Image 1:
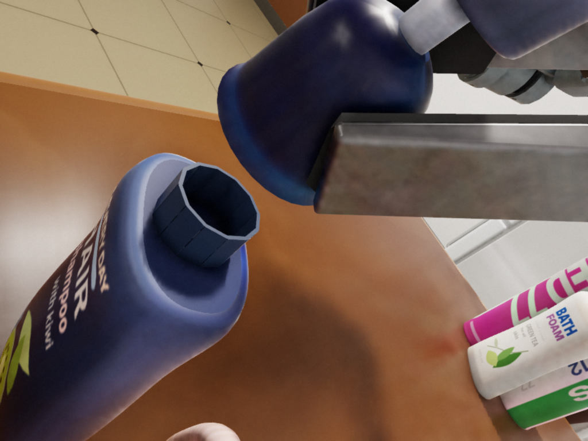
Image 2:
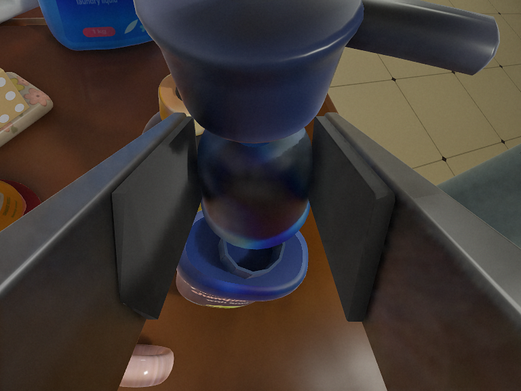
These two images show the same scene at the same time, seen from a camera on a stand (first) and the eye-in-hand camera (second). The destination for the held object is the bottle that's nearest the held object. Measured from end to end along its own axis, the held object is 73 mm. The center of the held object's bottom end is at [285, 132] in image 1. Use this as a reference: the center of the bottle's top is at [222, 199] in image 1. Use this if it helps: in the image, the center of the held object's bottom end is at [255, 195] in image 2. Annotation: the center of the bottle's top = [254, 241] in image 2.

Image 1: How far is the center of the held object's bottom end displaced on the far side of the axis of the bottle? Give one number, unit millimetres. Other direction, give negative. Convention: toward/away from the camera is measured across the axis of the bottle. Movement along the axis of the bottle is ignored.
-12.3
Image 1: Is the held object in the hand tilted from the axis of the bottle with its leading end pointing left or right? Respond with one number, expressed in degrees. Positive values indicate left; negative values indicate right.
8
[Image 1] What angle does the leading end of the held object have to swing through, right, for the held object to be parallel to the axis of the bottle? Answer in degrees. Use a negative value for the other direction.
8
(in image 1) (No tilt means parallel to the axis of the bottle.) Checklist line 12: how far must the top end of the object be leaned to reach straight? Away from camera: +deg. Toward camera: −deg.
13°
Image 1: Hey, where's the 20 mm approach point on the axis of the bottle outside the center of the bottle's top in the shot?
[258, 161]
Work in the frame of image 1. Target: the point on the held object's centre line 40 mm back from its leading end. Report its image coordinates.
[414, 33]
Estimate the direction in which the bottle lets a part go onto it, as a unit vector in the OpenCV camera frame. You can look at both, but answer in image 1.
[-0.65, 0.57, 0.51]
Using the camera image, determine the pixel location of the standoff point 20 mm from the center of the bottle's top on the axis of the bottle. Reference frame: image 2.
[266, 230]
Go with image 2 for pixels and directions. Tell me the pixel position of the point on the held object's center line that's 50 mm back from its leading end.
[254, 96]
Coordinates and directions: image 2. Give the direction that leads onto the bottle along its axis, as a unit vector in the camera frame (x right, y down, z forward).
[-0.27, 0.39, 0.88]
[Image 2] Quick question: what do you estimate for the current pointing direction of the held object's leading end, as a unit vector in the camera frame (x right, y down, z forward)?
[-0.01, 0.43, 0.90]
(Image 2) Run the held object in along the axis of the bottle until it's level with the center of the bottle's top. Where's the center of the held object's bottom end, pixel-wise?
[236, 224]
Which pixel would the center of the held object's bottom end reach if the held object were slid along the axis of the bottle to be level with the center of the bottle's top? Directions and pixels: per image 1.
[205, 216]
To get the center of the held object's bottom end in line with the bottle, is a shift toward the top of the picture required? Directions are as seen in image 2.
no
